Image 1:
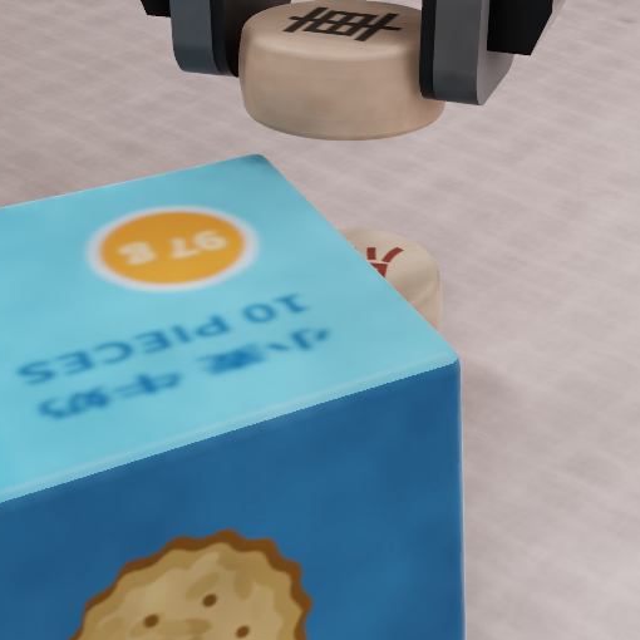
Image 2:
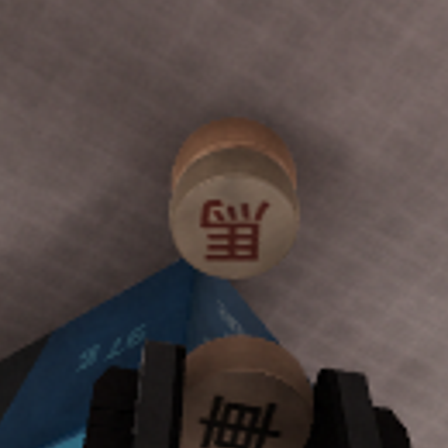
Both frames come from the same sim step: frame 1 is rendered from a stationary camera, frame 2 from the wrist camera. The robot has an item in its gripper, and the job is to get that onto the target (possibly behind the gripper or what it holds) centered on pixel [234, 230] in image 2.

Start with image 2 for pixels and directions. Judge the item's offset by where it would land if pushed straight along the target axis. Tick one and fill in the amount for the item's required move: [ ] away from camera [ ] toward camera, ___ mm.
Toward camera, 12.9 mm
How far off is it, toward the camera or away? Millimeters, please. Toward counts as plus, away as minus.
-12.9 mm
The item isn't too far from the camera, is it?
Yes, it is.
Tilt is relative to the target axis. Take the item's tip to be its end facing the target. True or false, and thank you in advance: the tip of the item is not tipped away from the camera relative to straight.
False
